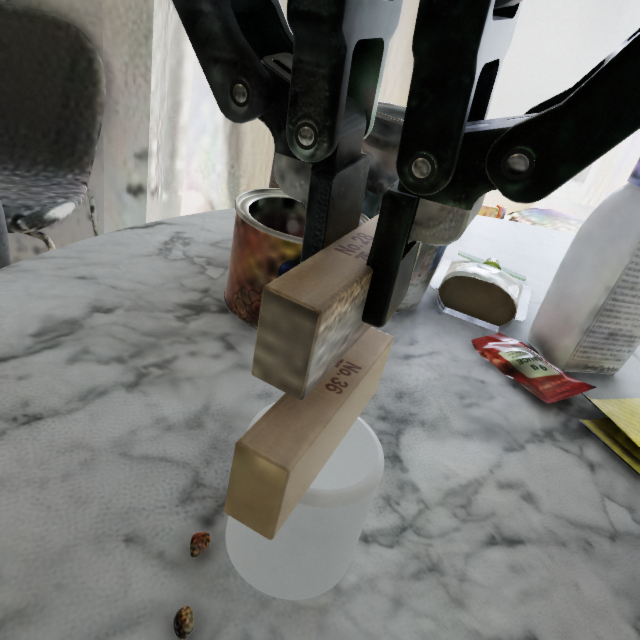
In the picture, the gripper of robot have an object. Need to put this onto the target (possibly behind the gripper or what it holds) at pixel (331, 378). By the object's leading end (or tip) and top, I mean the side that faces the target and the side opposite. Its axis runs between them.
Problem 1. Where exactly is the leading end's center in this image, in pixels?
[344, 323]
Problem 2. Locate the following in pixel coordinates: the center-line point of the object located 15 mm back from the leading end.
[355, 278]
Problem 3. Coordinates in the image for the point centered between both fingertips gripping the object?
[354, 298]
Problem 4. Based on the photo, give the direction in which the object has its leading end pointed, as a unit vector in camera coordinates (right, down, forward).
[-0.18, 0.82, 0.54]
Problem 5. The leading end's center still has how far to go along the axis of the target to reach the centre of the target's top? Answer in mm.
12 mm
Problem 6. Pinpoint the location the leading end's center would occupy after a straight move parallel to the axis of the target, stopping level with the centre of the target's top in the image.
[334, 356]
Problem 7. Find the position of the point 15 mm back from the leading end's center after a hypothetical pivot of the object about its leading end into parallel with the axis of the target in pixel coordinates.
[356, 277]
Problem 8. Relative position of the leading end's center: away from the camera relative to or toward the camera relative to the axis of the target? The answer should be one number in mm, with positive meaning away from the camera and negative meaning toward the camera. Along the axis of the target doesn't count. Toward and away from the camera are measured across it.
11
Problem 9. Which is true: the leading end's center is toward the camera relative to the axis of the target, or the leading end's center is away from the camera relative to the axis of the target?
away
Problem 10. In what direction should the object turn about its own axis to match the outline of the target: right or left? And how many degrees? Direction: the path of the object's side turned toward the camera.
right, 1°
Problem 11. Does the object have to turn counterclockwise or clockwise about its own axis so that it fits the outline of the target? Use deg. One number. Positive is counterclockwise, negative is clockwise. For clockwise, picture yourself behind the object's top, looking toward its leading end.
1
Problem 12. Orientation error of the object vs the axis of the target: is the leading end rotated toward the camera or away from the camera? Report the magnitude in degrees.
away, 3°
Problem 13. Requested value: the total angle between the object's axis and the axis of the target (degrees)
3°
